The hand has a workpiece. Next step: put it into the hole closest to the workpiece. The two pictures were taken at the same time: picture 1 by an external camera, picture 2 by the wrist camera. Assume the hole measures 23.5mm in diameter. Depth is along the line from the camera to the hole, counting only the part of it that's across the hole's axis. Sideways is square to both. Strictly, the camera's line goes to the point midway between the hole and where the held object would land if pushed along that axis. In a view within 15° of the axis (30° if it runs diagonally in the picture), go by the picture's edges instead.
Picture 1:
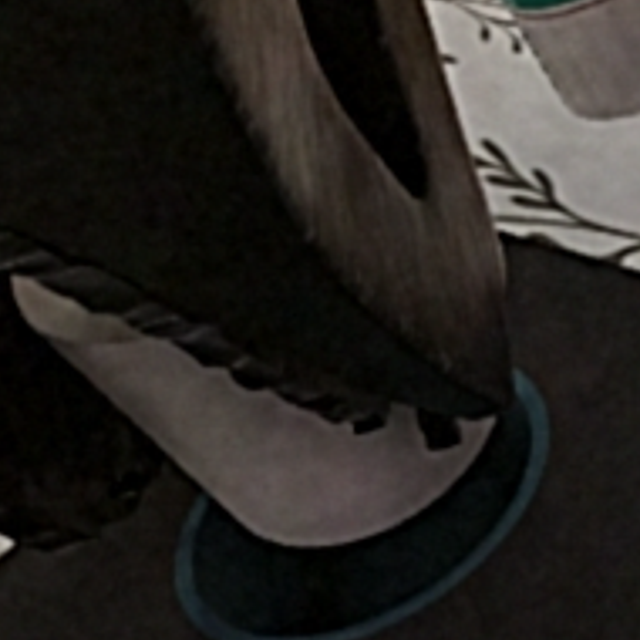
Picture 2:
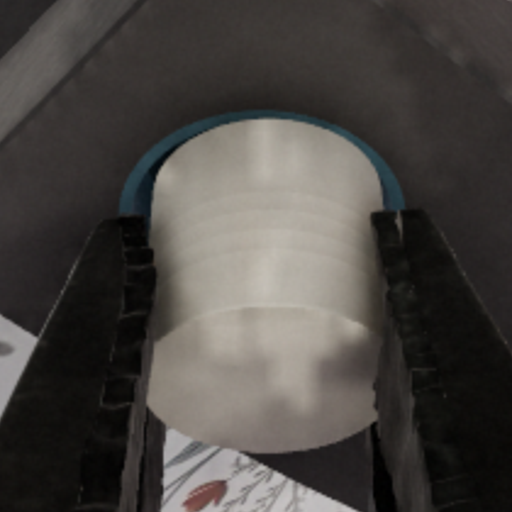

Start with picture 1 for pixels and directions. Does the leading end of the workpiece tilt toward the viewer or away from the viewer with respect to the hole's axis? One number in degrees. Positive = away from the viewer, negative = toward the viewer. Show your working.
If it were straight, the workpiece would be seen about 55° from end-on
It's seen about 48° from end-on
Its back end leans 55 - 48 = 7° toward the viewer, so its leading end points away from the viewer
So: +7
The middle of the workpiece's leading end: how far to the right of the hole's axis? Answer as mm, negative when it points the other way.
+2.7
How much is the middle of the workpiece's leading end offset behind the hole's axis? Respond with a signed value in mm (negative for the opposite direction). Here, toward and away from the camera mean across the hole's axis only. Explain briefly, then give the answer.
Picture 1: leading end at (362, 421), hole at (362, 490)
Picture 2: leading end at (267, 200), hole at (261, 226)
Let g be the gap along the axis, d the offset away from picture 1's camera, and s the offset to the right in picture 1
s ≈ 2.7 mm
In picture 1 it looks 3.7 mm out along the axis: 0.8 g + 0.6 d - 0.01 s = 3.7
In picture 2 it looks -2.3 mm out along the axis: 0.63 g - 0.66 d - 0.4 s = -2.3
Solving: g = 1.9 mm, d = 3.7 mm
So: +3.7
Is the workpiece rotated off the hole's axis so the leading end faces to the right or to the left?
Right
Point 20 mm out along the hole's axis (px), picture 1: (178, 260)
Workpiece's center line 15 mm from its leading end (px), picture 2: (269, 332)
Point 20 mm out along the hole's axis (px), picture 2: (260, 383)
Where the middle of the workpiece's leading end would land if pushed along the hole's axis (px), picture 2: (267, 187)
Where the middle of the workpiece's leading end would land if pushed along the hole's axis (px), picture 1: (377, 440)
